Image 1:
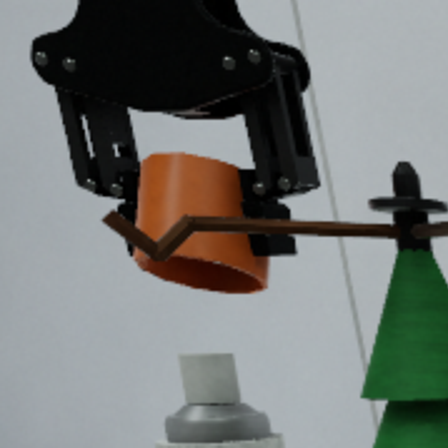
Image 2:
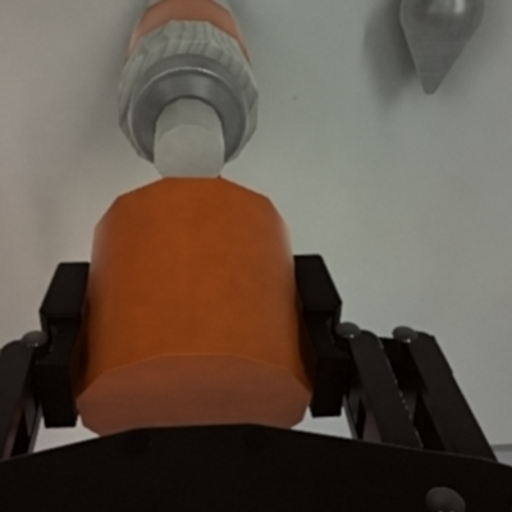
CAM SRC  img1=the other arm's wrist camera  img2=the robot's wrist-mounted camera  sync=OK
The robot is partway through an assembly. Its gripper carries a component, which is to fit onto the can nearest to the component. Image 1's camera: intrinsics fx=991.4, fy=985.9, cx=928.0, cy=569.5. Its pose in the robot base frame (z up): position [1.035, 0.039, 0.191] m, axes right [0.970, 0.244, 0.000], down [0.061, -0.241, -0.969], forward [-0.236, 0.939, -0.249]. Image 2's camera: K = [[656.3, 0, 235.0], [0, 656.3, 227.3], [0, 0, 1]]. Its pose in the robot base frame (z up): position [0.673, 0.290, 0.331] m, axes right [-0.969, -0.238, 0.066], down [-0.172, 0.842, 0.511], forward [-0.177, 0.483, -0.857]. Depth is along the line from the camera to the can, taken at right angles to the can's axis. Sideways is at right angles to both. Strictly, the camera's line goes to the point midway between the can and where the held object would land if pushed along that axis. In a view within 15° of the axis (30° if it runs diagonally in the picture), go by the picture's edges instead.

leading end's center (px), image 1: [203, 275]
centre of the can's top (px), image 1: [205, 353]
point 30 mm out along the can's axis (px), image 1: [191, 274]
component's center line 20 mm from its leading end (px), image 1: [206, 226]
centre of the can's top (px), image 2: [189, 158]
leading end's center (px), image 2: [192, 242]
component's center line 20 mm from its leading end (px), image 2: [193, 319]
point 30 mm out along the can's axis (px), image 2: [190, 216]
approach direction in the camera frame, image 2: [-0.07, -0.51, 0.86]
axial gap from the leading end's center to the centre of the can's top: 30.2 mm
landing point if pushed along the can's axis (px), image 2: [191, 181]
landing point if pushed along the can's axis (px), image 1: [216, 352]
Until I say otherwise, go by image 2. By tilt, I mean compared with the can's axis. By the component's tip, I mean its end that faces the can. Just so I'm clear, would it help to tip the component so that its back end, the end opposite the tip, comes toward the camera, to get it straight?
Yes
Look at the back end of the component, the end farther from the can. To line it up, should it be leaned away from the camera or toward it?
Toward it
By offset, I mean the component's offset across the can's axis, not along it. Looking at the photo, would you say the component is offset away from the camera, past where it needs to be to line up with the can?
Yes
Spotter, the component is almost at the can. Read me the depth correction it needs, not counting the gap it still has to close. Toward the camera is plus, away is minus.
+6.7 mm
